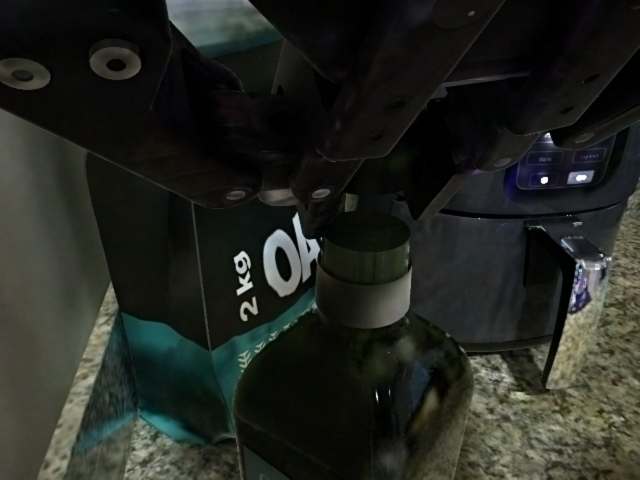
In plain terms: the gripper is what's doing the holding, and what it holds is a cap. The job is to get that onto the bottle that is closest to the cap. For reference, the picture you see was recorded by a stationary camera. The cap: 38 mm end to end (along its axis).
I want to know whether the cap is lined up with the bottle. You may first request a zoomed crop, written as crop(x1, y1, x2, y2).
crop(290, 140, 470, 320)
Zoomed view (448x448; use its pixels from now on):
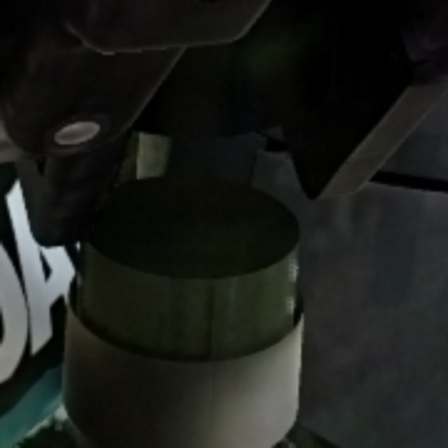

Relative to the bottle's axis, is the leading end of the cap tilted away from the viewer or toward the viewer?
Away

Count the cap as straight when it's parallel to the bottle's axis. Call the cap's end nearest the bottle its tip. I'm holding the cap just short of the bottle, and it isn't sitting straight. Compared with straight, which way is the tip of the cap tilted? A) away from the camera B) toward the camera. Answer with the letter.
A

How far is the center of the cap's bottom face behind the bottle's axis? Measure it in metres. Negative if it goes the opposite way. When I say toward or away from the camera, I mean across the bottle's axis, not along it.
0.000
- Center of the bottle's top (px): [189, 223]
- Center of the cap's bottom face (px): [200, 75]
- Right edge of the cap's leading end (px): [334, 74]
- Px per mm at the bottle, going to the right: 8.1
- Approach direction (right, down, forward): [-0.01, 0.87, 0.50]
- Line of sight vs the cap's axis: 64.8°
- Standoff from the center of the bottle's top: 0.020 m
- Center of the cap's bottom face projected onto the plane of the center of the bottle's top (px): [191, 224]
